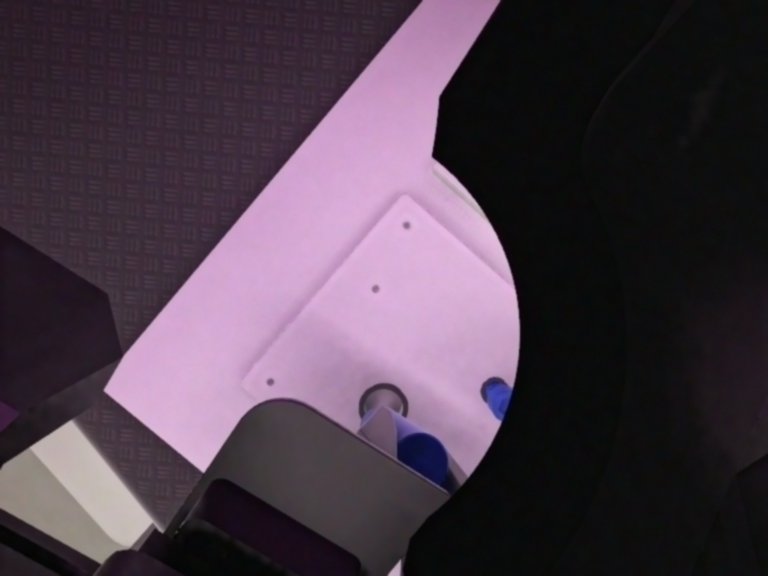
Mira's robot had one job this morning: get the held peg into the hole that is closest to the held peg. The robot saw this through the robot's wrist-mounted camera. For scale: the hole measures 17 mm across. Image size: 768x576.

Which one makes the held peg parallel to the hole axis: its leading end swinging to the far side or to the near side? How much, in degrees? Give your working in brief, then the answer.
Leading end at (380, 427)
30 mm back along its center line: (400, 447)
If it were straight, that would be at (379, 469)
The difference has a component of 20.1 px to the near side
At about 3.18 px/mm, that's 20.1 / 3.18 = 6.3 mm
Its back end leans asin(6.3 / 30) = 12° that way, so its leading end points to the far side
Answer: Near side, 12 deg

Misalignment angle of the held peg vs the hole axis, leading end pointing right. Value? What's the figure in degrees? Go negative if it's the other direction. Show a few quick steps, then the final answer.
Leading end at (380, 427)
30 mm back along its center line: (400, 447)
If it were straight, that would be at (379, 469)
The difference has a component of 20.4 px right
At about 3.28 px/mm, that's 20.4 / 3.28 = 6.2 mm
Its back end leans asin(6.2 / 30) = 12° that way, so its leading end points left
Answer: -12

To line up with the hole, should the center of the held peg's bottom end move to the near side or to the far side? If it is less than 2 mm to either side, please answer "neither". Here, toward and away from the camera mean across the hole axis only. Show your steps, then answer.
Leading end at (380, 427), hole at (383, 408)
Gap along the axis ≈ 23.4 mm
Pushed straight in, it lands at (380, 405)
Its miss has a component of 2.5 px to the near side
Scale that way ≈ 2.24 px/mm
Offset = 2.5 / 2.24 = 1.1 mm
Answer: neither

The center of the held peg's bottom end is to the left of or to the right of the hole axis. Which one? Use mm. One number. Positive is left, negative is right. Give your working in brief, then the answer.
Leading end at (380, 427), hole at (383, 408)
Gap along the axis ≈ 23.4 mm
Pushed straight in, it lands at (380, 405)
Its miss has a component of 2.6 px left
Scale that way ≈ 2.28 px/mm
Offset = 2.6 / 2.28 = 1.1 mm
Answer: 1.1
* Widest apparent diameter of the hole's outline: 39 px
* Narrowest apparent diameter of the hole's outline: 38 px
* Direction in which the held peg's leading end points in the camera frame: [-0.21, 0.15, 0.97]
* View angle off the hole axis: 20 deg
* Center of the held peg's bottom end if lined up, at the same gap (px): (383, 430)
